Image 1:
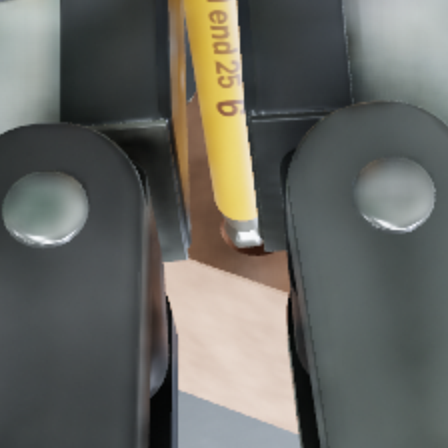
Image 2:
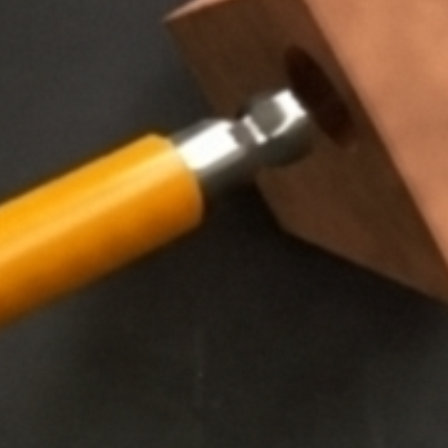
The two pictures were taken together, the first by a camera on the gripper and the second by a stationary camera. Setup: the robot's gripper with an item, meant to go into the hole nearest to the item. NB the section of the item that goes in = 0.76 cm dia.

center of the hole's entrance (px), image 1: (258, 225)
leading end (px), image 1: (248, 230)
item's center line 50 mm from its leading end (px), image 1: (227, 41)
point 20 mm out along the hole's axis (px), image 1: (248, 130)
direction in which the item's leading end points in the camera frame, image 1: [-0.02, 0.46, 0.89]
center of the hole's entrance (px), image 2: (319, 98)
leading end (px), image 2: (298, 116)
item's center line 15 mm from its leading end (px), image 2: (136, 198)
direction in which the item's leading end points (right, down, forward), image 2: [0.85, -0.37, 0.36]
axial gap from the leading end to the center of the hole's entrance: 3 mm
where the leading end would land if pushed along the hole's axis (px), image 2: (332, 94)
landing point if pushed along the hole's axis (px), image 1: (249, 245)

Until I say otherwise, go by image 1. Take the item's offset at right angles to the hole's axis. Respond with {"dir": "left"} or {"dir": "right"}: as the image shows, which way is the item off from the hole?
{"dir": "left"}

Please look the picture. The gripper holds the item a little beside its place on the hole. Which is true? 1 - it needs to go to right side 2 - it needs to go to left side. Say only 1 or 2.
1

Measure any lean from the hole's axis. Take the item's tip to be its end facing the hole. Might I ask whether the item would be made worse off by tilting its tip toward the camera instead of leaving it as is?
No

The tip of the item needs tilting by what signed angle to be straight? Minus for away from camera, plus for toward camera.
+15°

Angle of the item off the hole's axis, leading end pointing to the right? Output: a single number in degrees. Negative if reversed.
0

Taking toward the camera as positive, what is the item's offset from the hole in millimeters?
3 mm

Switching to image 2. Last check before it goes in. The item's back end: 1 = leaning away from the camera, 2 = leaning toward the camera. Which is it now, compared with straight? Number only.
2

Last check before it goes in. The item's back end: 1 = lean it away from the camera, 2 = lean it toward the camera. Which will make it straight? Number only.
1
